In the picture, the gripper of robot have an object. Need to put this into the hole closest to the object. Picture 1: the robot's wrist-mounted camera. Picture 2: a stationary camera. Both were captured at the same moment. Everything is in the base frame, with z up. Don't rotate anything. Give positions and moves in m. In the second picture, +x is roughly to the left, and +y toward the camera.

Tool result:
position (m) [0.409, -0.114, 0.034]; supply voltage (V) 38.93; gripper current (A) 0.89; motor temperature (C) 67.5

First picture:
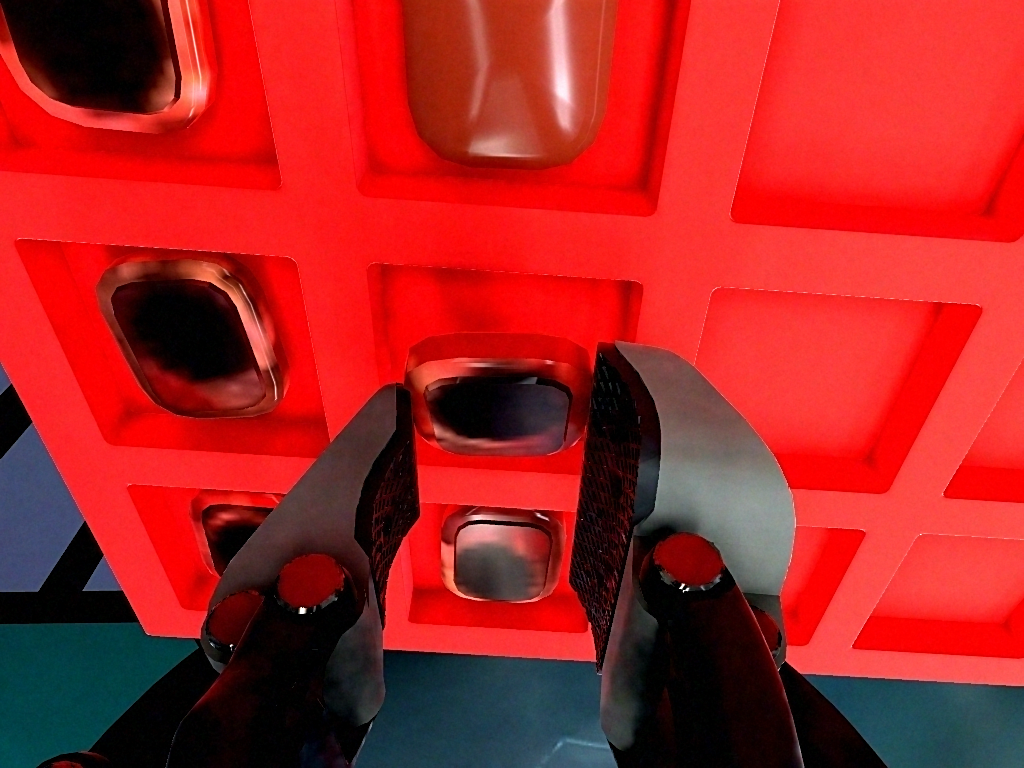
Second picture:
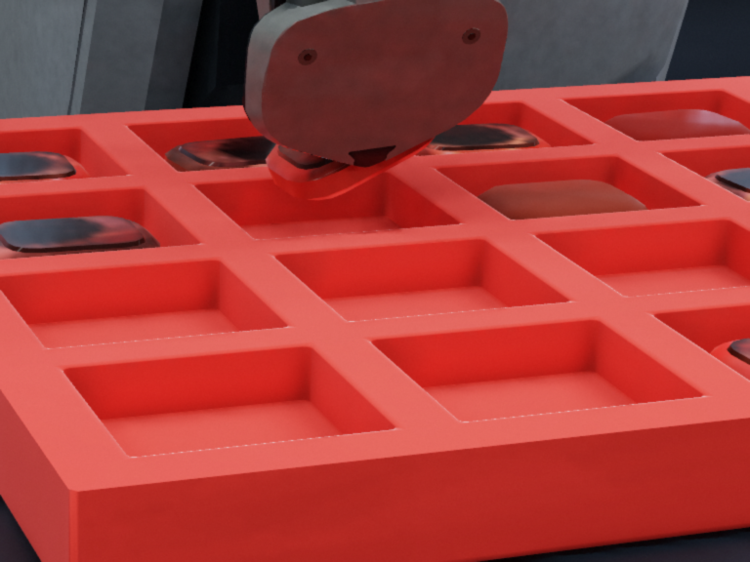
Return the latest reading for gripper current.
0.89 A
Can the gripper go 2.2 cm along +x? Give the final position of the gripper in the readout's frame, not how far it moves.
[0.431, -0.114, 0.034]
